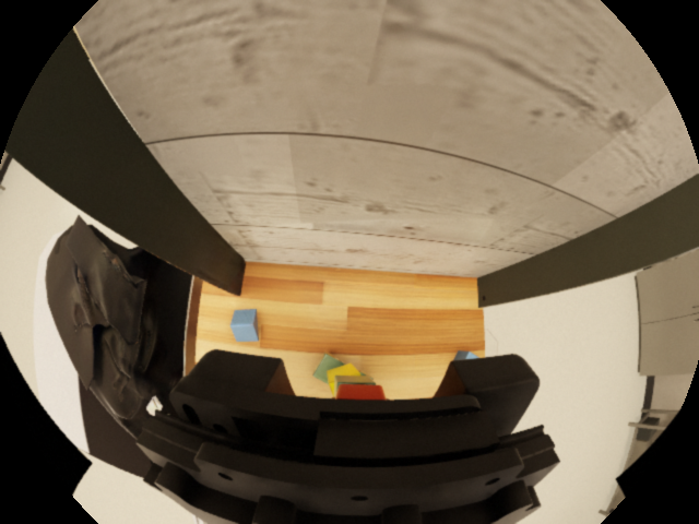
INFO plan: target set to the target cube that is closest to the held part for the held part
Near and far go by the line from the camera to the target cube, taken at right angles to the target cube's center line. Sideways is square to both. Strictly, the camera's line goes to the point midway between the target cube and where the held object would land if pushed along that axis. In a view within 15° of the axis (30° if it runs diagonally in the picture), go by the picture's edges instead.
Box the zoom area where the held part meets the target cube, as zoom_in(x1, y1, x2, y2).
zoom_in(320, 330, 430, 440)
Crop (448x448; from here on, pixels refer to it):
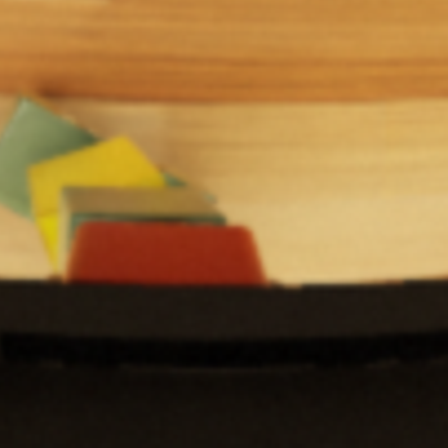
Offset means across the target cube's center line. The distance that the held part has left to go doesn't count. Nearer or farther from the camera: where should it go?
farther
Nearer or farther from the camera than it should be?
nearer
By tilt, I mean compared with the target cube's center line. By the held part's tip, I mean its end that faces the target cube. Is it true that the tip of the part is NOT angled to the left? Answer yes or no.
yes
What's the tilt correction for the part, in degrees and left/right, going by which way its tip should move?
10° left
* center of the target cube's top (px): (146, 289)
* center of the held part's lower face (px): (161, 302)
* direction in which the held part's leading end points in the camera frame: [0.04, 0.18, 0.98]
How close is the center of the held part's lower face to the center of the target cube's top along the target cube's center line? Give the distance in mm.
Can't tell exactly from this far: about 1 to 21 mm. A closer look would settle it.
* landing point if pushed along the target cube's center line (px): (146, 274)
